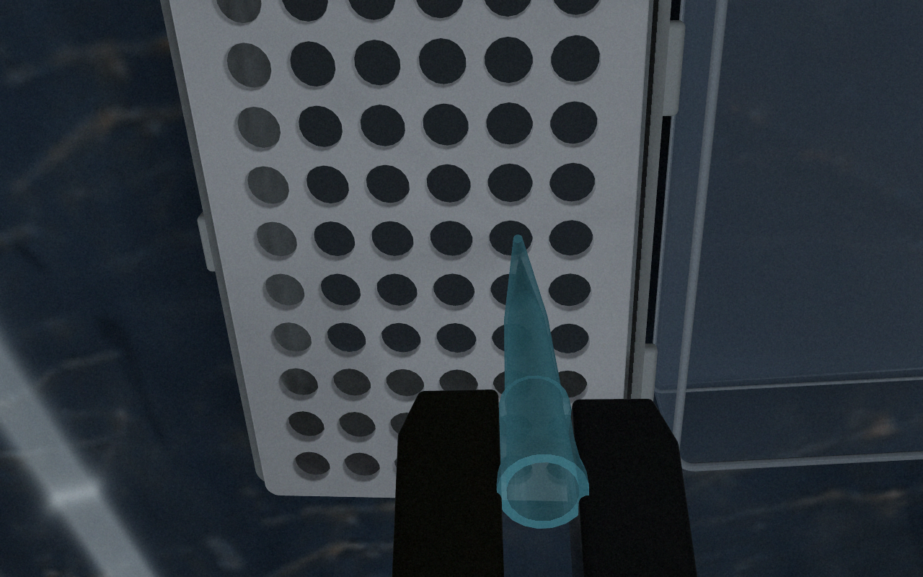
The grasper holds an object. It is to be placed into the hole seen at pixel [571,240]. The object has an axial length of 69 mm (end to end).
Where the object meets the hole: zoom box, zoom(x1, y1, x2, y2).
zoom(450, 150, 680, 380)
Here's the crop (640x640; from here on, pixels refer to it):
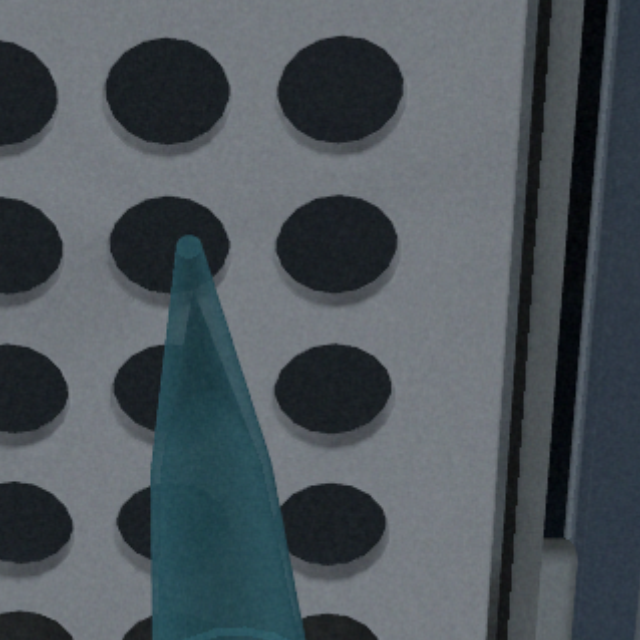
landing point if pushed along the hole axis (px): (189, 235)
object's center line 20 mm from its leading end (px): (202, 380)
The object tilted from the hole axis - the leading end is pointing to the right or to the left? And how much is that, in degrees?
3° left
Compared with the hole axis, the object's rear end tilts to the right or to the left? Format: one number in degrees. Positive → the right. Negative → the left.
3
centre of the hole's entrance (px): (337, 252)
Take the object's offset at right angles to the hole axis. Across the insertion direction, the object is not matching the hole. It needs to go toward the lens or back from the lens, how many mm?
Back from the lens, 1.5 mm.
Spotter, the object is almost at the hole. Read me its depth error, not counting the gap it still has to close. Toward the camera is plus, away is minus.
+1.5 mm
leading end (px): (189, 246)
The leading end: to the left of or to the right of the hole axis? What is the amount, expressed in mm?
9.2 mm left
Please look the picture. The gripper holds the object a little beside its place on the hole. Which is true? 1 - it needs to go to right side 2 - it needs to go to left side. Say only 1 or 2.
1
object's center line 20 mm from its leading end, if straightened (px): (183, 406)
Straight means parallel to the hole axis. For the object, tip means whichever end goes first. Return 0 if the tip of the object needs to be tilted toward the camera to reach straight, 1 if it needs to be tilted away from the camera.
0
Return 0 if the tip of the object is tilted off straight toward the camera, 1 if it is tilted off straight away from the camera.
1
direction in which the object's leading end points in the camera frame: [0.02, -0.42, 0.91]
